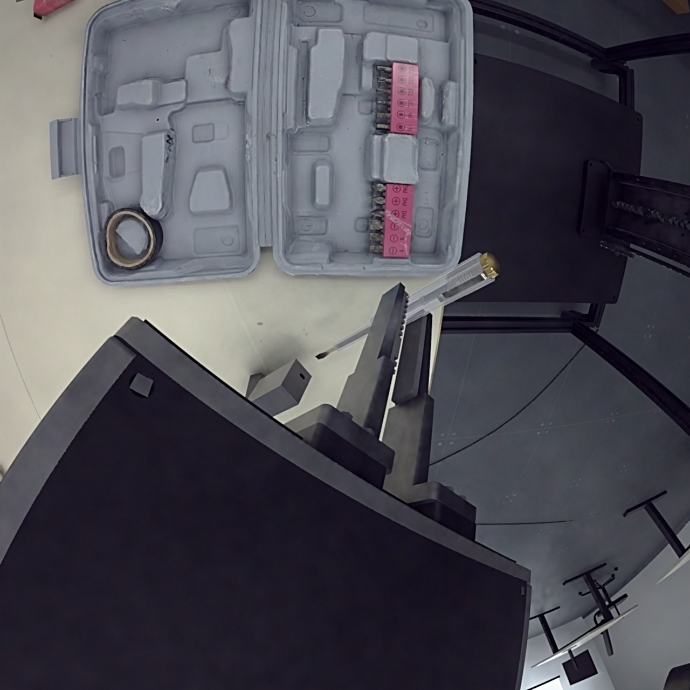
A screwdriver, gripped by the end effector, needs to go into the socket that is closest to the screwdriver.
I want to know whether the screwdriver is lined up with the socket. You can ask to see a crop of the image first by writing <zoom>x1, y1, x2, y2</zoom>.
<zoom>260, 320, 360, 420</zoom>
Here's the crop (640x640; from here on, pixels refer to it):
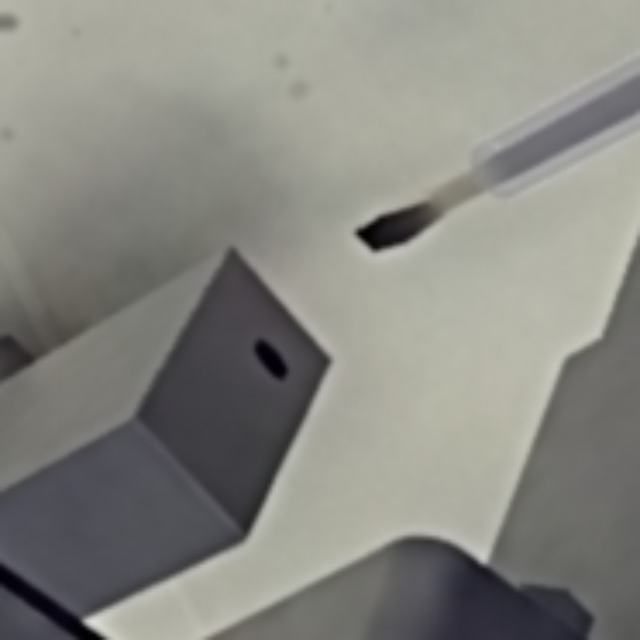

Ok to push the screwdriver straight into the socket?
No. Tilt the screwdriver's back end 19 deg further from the camera, pivoting on its leading end. Move the screwdriver 5.9 mm toward the bottom of the picture and 2.7 mm nearer to the camera. Then guide it straight in.

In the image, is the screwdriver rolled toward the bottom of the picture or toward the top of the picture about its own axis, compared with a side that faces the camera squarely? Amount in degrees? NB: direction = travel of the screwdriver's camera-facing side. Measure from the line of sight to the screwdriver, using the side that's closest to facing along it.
Unclear from this view: somewhere between 7 deg down and 42 deg down. A closer look or another angle would help.
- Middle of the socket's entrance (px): (271, 359)
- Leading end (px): (364, 241)
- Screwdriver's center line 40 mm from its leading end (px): (604, 111)
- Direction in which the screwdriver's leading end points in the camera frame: [-0.60, 0.32, 0.74]
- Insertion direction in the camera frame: [-0.77, 0.43, 0.47]
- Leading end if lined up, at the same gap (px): (380, 299)
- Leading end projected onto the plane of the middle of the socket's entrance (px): (256, 303)
